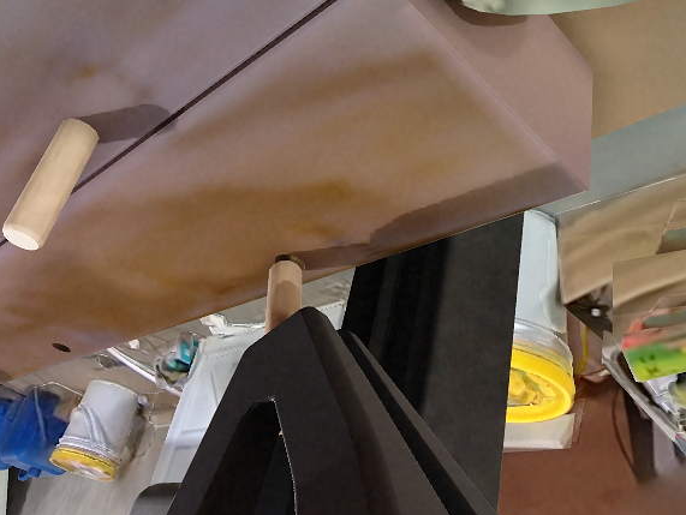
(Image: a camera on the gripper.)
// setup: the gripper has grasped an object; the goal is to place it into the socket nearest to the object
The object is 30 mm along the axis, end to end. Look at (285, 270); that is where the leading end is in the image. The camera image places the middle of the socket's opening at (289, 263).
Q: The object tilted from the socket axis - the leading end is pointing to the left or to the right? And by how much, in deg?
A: 10° left
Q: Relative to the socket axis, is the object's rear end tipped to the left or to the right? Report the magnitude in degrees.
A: 10° right
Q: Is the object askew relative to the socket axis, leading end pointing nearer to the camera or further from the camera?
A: further
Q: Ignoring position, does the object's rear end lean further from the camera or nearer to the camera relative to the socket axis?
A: nearer
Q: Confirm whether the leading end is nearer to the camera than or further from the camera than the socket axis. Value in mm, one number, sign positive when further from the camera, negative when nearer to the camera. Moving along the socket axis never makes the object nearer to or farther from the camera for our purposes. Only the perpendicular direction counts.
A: -0.4
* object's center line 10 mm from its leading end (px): (283, 315)
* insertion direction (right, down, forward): [0.24, -0.82, 0.52]
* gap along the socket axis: 1.7 mm
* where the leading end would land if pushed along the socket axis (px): (288, 261)
